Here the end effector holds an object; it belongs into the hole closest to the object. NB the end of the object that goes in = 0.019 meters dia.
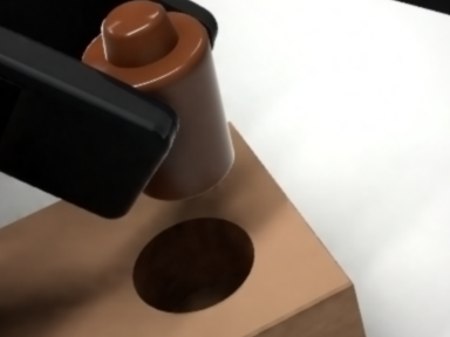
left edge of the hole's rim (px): [133, 285]
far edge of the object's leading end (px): [173, 136]
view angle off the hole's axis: 45°
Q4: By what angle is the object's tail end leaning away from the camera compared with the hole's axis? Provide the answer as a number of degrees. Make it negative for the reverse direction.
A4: 1
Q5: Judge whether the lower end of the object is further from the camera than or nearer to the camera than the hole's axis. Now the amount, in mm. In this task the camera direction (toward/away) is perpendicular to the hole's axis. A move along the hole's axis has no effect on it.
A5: 6.0 mm further
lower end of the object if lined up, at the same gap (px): [168, 197]
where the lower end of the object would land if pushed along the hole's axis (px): [207, 231]
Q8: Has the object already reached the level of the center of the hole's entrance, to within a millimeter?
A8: no
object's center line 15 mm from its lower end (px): [159, 94]
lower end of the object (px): [184, 165]
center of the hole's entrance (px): [193, 263]
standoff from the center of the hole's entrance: 15.8 mm
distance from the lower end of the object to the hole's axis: 7.3 mm
